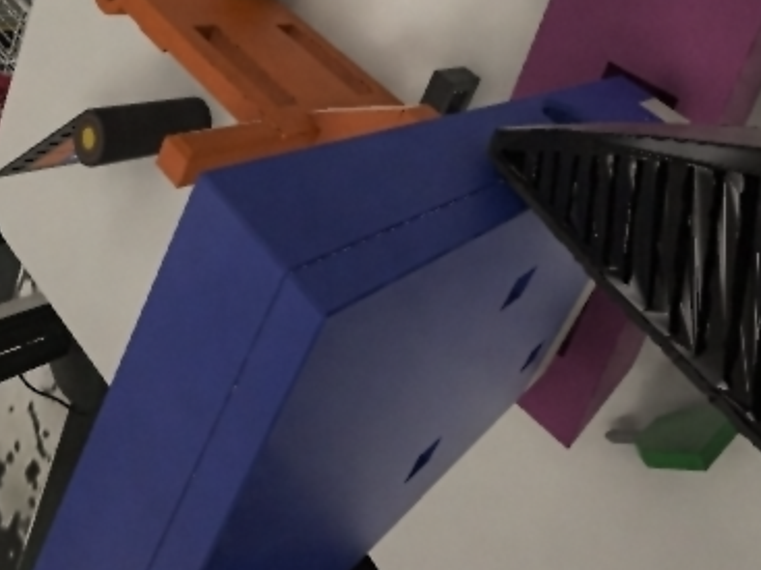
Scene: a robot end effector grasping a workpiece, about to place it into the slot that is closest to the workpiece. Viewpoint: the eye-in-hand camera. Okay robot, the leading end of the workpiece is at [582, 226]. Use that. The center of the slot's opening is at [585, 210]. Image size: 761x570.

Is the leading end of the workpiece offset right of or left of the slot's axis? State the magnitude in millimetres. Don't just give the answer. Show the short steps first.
Leading end at [582, 226], slot at [585, 210]
Gap along the axis ≈ 8.0 mm
Pushed straight in, it lands at [595, 217]
Its miss has a component of 10.2 px right
Scale that way ≈ 3.54 px/mm
Offset = 10.2 / 3.54 = 2.9 mm
Answer: right, 2.9 mm
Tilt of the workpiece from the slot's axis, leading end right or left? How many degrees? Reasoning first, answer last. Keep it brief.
Leading end at [582, 226]
50 mm back along its center line: [462, 307]
If it were straight, that would be at [460, 305]
The difference has a component of 2.3 px right
At about 4.67 px/mm, that's 2.3 / 4.67 = 0.5 mm
Its back end leans asin(0.5 / 50) = 1° that way, so its leading end points left
Answer: left, 1°
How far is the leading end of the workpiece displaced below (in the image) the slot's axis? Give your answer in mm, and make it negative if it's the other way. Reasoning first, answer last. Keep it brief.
Leading end at [582, 226], slot at [585, 210]
Gap along the axis ≈ 8.0 mm
Pushed straight in, it lands at [595, 217]
Its miss has a component of 5.1 px down in the image
Scale that way ≈ 3.92 px/mm
Offset = 5.1 / 3.92 = 1.3 mm
Answer: 1.3
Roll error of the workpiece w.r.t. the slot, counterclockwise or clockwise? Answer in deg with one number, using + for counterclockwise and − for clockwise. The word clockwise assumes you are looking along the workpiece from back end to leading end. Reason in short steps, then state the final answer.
Across its leading end, its midline runs from [551, 201] to [614, 253]
Matched to the slot, that would run from [549, 204] to [616, 249]
So it's rolled about 6° clockwise
Answer: -6
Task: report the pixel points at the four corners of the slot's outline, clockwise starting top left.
[608, 60], [679, 98], [563, 359], [502, 310]
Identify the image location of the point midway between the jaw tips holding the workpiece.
[346, 272]
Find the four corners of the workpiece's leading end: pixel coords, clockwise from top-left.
[621, 74], [691, 121], [544, 372], [487, 316]
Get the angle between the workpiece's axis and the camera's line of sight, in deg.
31°
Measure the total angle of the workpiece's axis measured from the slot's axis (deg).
1°
